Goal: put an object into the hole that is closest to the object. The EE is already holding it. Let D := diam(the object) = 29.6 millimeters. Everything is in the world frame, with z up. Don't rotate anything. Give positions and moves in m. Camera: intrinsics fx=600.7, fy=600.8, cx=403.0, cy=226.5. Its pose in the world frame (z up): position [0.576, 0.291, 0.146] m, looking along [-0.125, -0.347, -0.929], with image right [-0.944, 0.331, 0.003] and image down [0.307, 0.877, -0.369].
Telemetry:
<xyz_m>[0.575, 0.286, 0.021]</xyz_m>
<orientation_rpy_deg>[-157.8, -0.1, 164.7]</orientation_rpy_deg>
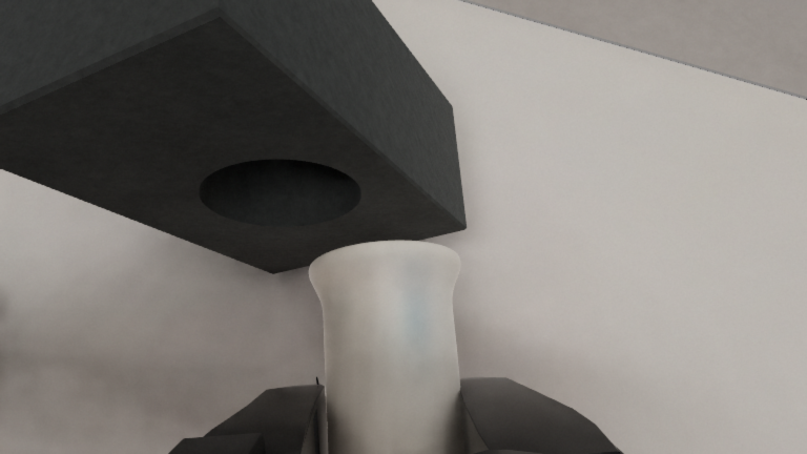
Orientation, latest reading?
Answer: [-157.8, -0.1, 164.7]
